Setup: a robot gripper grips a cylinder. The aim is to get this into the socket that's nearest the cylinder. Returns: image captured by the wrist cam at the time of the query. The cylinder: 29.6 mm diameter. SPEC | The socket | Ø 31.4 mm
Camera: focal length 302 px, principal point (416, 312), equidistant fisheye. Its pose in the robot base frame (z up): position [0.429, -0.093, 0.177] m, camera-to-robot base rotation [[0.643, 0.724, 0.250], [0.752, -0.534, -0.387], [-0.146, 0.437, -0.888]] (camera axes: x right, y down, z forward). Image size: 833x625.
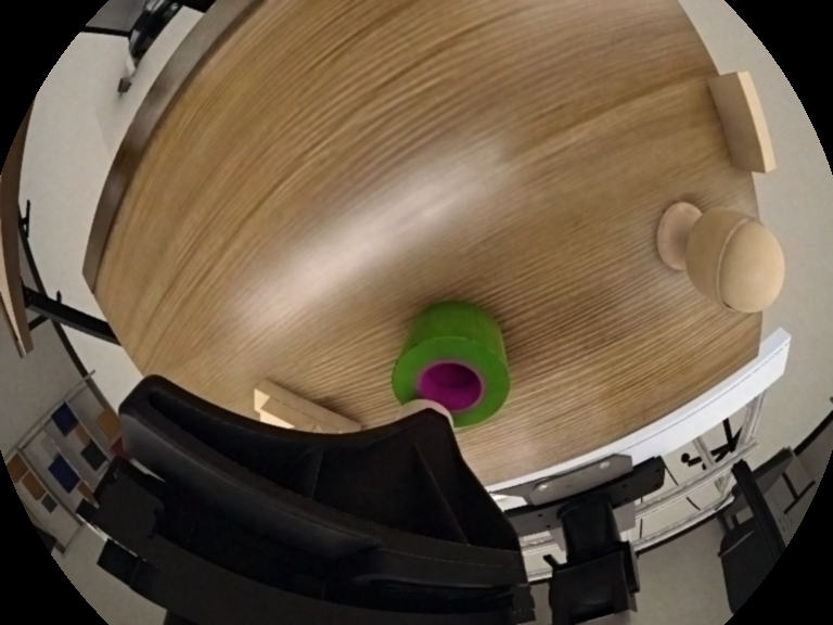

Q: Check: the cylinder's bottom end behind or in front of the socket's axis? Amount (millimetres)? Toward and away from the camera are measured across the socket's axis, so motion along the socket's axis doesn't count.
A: Behind, 18.7 mm
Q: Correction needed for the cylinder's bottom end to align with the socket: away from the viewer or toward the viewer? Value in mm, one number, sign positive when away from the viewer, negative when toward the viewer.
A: -18.7
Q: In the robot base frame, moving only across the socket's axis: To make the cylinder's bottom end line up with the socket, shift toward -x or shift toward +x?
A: -x
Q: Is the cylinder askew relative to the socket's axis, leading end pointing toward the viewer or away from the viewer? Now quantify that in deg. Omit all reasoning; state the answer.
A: Away, 8°
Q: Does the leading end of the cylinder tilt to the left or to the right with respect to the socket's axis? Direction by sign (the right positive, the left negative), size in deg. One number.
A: 1
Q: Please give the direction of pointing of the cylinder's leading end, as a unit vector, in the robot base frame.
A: [0.11, -0.08, -0.99]
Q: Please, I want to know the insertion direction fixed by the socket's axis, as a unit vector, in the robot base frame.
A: [0.00, 0.00, -1.00]
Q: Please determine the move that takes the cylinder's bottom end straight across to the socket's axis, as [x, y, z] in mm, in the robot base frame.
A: [-6.3, 20.5, 0.0]
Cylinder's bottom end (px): (425, 421)
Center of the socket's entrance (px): (450, 388)
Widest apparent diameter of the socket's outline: 62 px
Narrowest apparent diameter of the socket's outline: 47 px
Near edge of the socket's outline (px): (454, 363)
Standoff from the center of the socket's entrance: 7.5 mm
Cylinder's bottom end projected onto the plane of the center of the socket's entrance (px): (426, 411)
